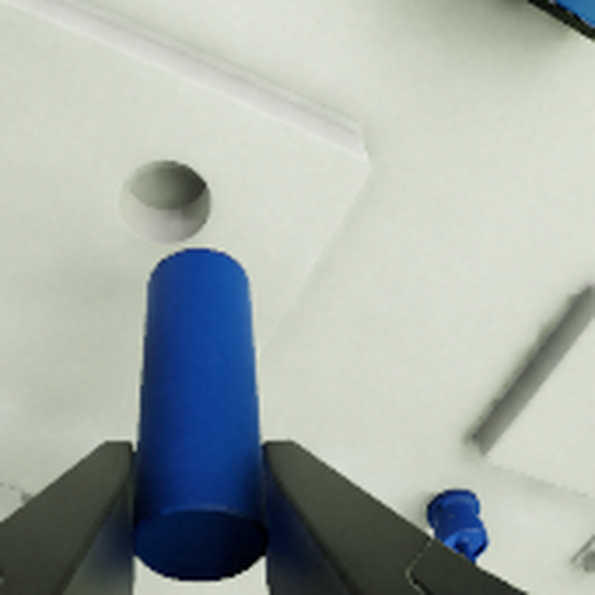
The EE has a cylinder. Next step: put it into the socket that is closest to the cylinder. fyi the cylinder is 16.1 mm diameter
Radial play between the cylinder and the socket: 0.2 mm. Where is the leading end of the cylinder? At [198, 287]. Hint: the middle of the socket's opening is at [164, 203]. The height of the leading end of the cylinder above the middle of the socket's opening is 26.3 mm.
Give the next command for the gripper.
Tilt the cylinder's tail end 6 degrees closer to the camera, pivoting on its leading end. Move the cylinder 0.006 m left and 0.001 m closer to the camera. Then guide it straight in.

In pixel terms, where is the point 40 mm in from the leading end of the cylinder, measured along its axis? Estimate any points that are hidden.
[199, 487]

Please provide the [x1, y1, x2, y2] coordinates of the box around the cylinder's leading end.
[147, 245, 250, 326]

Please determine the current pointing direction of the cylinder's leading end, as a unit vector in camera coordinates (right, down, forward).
[-0.02, -0.59, 0.81]

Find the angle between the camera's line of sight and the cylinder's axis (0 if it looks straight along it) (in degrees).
38 degrees

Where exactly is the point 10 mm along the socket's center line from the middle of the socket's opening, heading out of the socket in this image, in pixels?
[162, 229]

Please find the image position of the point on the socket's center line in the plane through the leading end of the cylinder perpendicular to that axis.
[159, 279]

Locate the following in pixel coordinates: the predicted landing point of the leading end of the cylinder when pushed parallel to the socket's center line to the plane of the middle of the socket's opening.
[198, 211]
